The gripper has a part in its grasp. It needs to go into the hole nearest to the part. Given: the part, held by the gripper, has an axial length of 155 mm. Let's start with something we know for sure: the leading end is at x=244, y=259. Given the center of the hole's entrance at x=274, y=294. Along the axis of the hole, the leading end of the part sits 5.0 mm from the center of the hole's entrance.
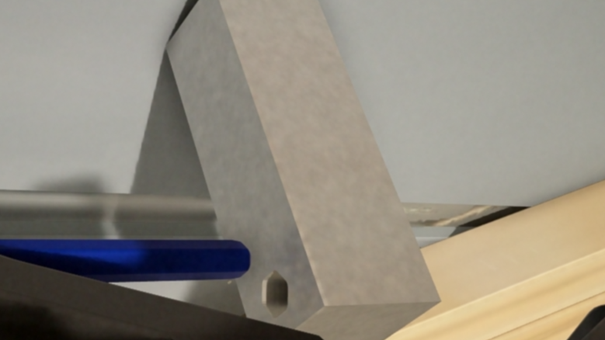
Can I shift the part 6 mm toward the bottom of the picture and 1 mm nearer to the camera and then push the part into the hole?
Yes. It's already straight, so go ahead.
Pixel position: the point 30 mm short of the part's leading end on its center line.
x=86, y=261
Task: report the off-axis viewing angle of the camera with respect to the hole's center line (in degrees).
53°
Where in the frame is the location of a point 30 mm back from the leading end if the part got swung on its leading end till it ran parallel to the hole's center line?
x=83, y=260
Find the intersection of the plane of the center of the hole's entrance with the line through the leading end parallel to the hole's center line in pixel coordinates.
x=268, y=259
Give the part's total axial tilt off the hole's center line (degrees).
2°
